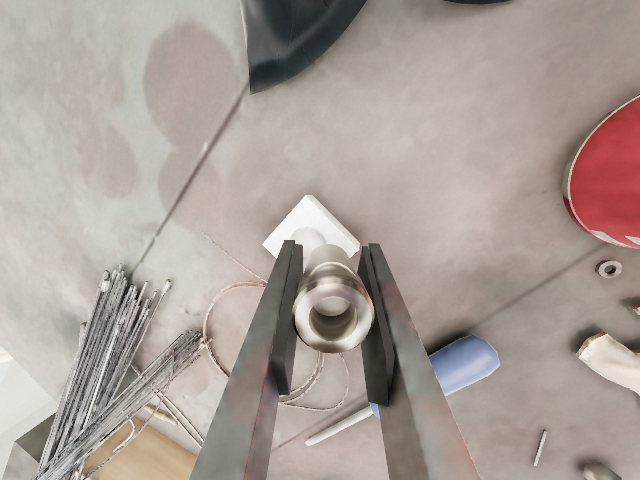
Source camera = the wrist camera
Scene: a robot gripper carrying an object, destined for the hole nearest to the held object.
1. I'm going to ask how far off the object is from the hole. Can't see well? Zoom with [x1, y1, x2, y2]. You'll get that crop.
[240, 200, 440, 400]
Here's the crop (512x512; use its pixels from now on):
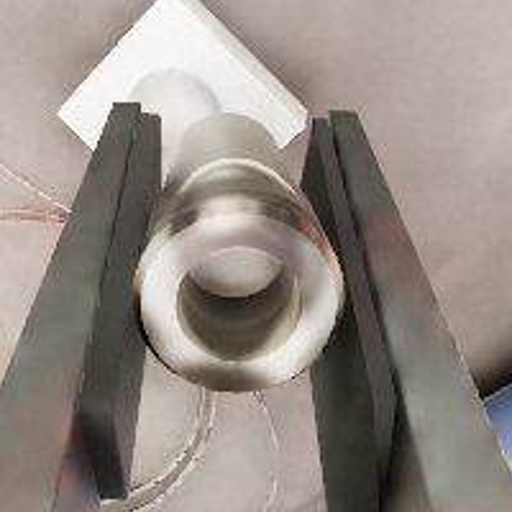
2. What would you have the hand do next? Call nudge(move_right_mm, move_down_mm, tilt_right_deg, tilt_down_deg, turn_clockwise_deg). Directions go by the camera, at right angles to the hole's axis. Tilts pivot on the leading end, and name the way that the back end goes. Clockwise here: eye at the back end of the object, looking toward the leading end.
nudge(-16.8, -2.6, -12, 2, 0)
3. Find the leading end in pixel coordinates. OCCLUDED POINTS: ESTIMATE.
(226, 166)
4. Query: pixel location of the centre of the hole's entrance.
(172, 117)
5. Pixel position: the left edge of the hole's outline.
(124, 114)
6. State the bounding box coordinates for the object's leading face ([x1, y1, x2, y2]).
[171, 113, 282, 218]
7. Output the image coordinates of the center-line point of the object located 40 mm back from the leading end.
(239, 281)
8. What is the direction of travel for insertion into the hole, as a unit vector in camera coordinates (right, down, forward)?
[0.22, -0.22, 0.95]
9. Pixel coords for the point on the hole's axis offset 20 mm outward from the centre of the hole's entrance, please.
(144, 142)
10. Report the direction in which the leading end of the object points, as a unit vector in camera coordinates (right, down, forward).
[0.01, -0.19, 0.98]
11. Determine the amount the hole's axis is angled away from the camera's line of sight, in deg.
21 degrees
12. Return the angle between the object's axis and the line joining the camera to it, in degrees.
18 degrees
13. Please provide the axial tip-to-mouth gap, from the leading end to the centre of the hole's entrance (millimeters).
23.2 mm
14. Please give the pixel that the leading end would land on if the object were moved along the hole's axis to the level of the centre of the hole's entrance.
(244, 132)
